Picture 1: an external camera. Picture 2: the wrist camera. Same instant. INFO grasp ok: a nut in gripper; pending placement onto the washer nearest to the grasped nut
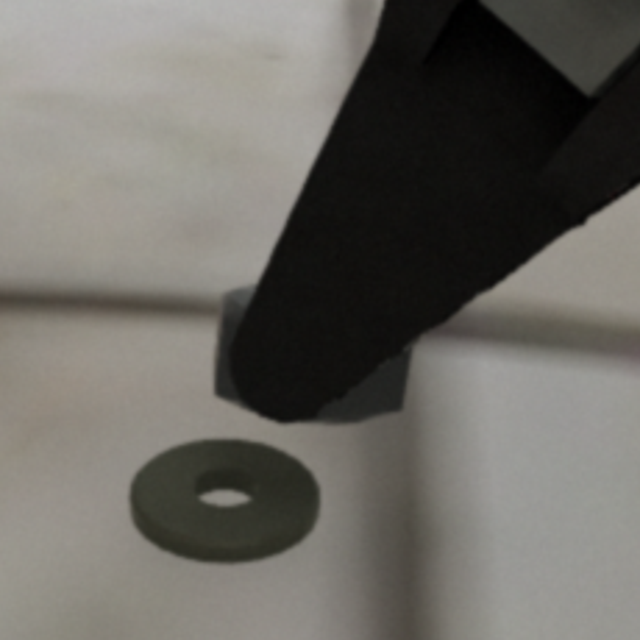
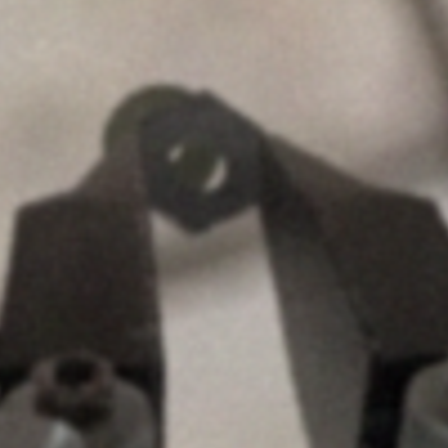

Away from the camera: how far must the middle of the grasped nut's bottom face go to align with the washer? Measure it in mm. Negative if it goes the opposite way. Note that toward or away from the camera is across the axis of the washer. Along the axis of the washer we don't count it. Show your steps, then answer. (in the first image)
The first image: leading end at [303, 396], washer at [225, 486]
The second image: leading end at [195, 169], washer at [160, 143]
Let g be the gap along the axis, d the offset away from the first image's camera, and s the offset to the right in the first image
s ≈ 6.1 mm
In the first image it looks 7.6 mm out along the axis: 0.83 g + 0.56 d - 0.02 s = 7.6
In the second image it looks 0.0 mm across the axis (down is positive): -0.86 d + 0.51 s = 0.0
Solving: g = 6.9 mm, d = 3.6 mm
So: -3.6

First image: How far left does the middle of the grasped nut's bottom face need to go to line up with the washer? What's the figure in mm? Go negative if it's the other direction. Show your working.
Leading end at [303, 396], washer at [225, 486]
Gap along the axis ≈ 6.9 mm
Pushed straight on, it lands at [298, 466]
Its miss has a component of 72.0 px right
Scale that way ≈ 11.87 px/mm
Offset = 72.0 / 11.87 = 6.1 mm
So: +6.1

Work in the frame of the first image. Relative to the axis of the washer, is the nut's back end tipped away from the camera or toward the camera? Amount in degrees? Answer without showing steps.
away, 13°

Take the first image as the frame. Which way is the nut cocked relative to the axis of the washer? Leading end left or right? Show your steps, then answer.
Leading end at [303, 396]
10 mm back along its center line: [319, 279]
If it were straight, that would be at [312, 287]
The difference has a component of 7.3 px right
At about 12.67 px/mm, that's 7.3 / 12.67 = 0.6 mm
Its back end leans asin(0.6 / 10) = 3° that way, so its leading end points left
So: left
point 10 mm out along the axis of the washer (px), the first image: [229, 382]
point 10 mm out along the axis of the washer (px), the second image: [146, 132]
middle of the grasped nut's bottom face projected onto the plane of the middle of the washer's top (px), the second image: [203, 175]
